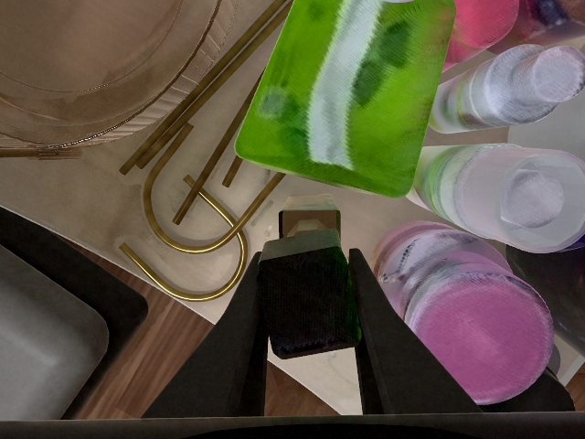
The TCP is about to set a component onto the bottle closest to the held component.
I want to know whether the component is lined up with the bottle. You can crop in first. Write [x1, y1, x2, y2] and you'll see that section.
[200, 180, 370, 350]
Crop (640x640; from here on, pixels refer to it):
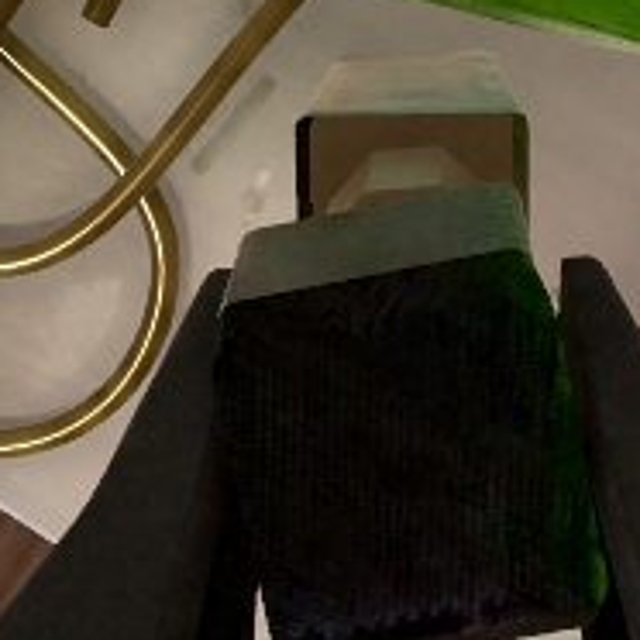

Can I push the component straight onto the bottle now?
Yes. It's lined up and straight, so guide it straight on.

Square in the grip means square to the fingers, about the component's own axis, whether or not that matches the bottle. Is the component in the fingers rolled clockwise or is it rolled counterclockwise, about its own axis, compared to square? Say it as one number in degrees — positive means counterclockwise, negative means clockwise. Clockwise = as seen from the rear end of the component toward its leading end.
9
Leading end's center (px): (407, 358)
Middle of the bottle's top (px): (411, 278)
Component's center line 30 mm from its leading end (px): (410, 464)
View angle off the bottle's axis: 14°
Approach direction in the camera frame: [0.05, -0.16, 0.99]
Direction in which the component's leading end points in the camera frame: [0.03, -0.15, 0.99]

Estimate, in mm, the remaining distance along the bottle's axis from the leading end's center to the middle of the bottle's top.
Can't tell exactly when looking along the axis: probably 17 to 38 mm. A side view would settle it.
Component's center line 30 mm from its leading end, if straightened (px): (403, 467)
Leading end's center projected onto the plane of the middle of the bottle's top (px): (409, 276)
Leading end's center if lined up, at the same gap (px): (409, 361)
